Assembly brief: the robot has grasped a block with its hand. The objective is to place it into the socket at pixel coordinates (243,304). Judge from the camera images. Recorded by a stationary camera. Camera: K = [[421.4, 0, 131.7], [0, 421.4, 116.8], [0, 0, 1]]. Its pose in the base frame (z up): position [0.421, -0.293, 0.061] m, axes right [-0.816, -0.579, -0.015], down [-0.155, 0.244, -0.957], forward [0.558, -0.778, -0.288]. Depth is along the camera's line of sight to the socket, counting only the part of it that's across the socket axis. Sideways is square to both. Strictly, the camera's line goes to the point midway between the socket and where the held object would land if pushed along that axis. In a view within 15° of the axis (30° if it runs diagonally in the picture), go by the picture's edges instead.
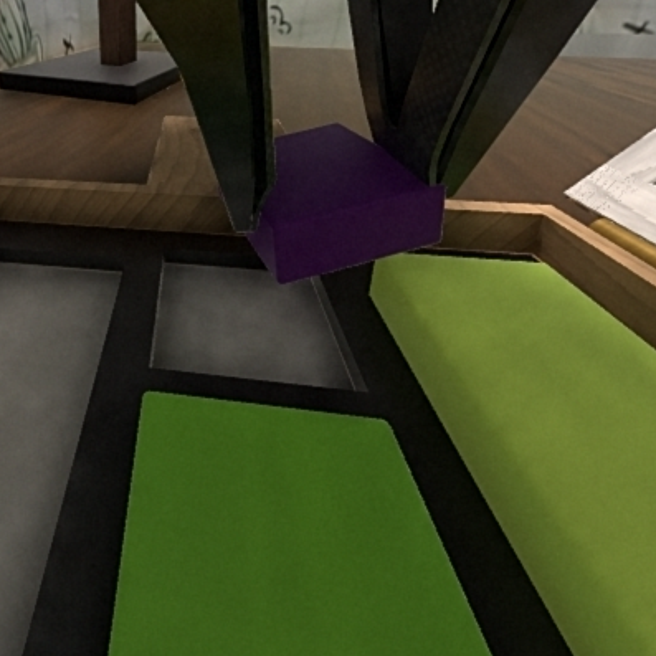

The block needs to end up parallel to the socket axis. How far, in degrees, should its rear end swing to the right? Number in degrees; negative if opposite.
+7
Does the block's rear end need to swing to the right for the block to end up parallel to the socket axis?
Yes
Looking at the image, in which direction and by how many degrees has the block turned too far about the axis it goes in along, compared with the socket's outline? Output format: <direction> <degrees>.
counterclockwise 16
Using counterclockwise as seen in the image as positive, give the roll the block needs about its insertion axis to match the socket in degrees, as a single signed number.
-16
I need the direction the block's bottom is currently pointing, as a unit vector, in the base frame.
[-0.09, -0.16, -0.98]
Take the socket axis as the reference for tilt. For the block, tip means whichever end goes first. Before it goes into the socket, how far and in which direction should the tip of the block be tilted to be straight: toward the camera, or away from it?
8° toward the camera
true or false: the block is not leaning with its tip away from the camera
false
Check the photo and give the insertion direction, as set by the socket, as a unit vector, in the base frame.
[0.00, 0.00, -1.00]
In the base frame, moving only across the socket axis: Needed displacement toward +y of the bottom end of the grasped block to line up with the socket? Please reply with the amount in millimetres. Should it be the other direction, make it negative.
+15.4
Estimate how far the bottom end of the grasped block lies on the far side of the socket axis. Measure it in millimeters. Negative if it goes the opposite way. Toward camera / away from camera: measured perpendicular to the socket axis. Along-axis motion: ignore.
+13.4
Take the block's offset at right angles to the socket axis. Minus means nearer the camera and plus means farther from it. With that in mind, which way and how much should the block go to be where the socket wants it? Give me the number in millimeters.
-13.4 mm
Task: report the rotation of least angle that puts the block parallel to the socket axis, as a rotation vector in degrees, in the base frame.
[9, -5, 0]
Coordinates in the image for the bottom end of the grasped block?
[314, 217]
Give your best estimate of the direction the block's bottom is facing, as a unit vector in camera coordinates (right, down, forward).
[0.18, 0.92, 0.35]
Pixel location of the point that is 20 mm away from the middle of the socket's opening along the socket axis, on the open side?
[251, 199]
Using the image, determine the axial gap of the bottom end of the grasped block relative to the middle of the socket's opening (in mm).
11.7 mm
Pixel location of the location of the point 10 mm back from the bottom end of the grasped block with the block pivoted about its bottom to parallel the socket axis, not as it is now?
[320, 167]
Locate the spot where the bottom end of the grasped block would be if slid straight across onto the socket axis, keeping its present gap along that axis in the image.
[247, 245]
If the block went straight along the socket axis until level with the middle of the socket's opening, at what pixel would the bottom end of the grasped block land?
[307, 271]
